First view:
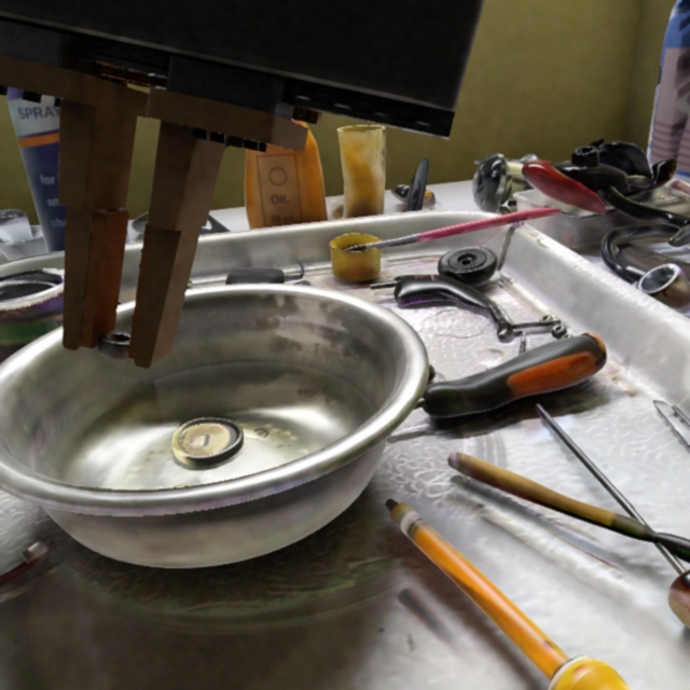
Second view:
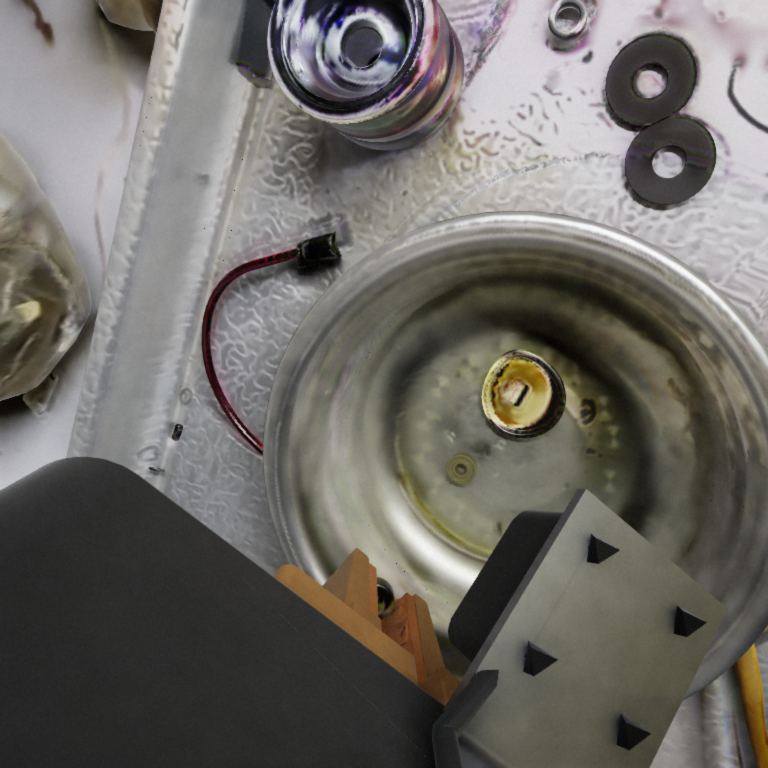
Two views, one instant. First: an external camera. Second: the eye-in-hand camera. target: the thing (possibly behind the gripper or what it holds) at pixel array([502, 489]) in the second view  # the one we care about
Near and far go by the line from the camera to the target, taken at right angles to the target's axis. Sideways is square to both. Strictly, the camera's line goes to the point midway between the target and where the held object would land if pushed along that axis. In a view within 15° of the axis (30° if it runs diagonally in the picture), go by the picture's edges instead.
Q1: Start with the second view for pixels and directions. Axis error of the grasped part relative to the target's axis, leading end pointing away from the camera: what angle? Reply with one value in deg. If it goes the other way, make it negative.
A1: 8
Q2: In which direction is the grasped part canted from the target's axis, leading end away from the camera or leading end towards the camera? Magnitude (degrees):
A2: Away, 8°
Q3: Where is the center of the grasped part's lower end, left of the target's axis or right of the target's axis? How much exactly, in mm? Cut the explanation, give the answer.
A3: Left, 16.1 mm
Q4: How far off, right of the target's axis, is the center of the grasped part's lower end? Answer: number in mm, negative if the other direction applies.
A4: -16.1
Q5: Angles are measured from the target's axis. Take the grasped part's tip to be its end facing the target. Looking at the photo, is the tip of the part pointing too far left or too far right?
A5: It's pointing too far left.
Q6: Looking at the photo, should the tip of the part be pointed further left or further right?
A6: It should be pointed further right.
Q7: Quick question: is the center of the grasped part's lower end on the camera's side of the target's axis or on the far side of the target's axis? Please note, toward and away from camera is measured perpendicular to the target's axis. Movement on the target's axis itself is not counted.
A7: Far side
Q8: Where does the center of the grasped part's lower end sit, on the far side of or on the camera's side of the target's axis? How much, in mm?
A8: Far side, 33.8 mm
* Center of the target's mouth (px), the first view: [204, 360]
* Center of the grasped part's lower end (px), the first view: [117, 353]
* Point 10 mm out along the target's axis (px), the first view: [199, 332]
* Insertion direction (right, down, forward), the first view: [0.06, 0.90, 0.44]
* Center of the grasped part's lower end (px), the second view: [373, 594]
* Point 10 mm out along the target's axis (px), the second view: [497, 502]
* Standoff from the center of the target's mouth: 21.2 mm
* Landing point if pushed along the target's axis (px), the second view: [397, 558]
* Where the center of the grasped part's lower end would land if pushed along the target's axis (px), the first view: [134, 421]
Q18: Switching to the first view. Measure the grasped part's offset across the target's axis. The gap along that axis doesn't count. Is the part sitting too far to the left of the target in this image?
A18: Yes
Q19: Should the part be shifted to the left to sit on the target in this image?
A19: No
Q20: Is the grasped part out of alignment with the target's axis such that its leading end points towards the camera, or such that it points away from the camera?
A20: Towards
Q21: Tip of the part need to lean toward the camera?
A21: No
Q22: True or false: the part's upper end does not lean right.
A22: false
